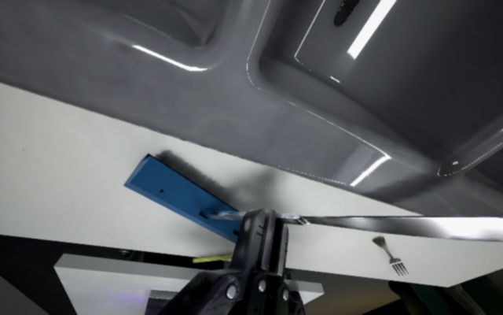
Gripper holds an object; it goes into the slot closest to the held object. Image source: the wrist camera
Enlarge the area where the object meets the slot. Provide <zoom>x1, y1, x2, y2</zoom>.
<zoom>160, 170, 260, 270</zoom>
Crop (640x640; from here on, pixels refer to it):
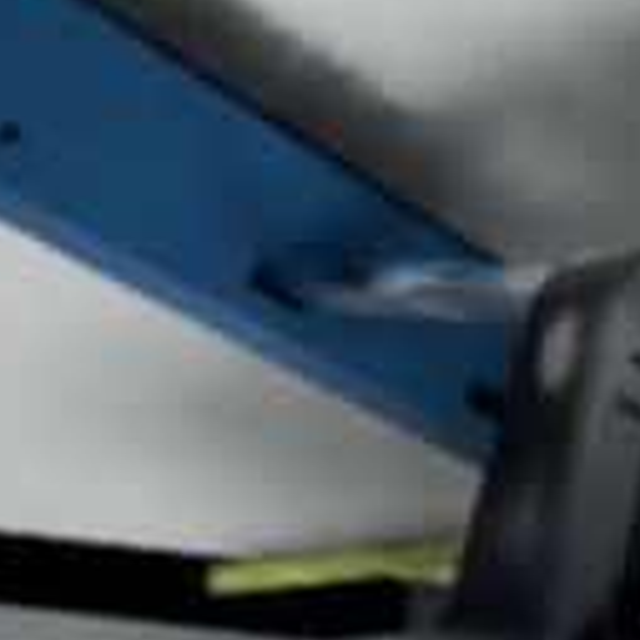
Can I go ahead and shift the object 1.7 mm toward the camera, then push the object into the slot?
Yes. It's already straight, so go ahead.
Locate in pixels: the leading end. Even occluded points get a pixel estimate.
(296, 284)
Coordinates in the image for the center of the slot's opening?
(281, 285)
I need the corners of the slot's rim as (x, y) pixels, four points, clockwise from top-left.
(260, 255), (314, 286), (301, 315), (246, 284)
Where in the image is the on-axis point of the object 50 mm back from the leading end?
(488, 292)
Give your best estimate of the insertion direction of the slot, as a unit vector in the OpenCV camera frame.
[-0.69, 0.19, 0.69]
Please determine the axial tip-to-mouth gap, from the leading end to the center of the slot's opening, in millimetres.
1.7 mm
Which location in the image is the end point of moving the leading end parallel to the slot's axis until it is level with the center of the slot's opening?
(290, 284)
